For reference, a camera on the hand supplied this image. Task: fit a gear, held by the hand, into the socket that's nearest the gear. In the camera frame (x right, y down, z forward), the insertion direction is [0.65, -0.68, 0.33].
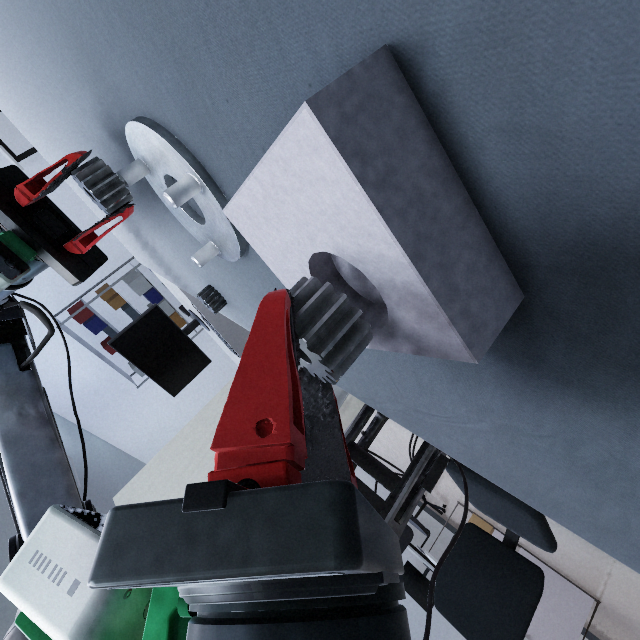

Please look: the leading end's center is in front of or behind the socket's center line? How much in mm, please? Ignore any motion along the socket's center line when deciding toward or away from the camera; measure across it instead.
4.6 mm behind
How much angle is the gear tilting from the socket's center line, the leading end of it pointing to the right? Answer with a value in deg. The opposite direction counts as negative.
-1
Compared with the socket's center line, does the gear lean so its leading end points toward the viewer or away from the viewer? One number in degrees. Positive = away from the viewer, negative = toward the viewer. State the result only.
-1
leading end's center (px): [335, 311]
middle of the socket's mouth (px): [346, 292]
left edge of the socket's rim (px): [309, 257]
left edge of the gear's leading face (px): [300, 279]
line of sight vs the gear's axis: 68°
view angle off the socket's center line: 64°
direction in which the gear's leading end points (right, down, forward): [0.64, -0.70, 0.32]
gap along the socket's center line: 8.3 mm
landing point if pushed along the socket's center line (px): [346, 299]
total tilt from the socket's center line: 1°
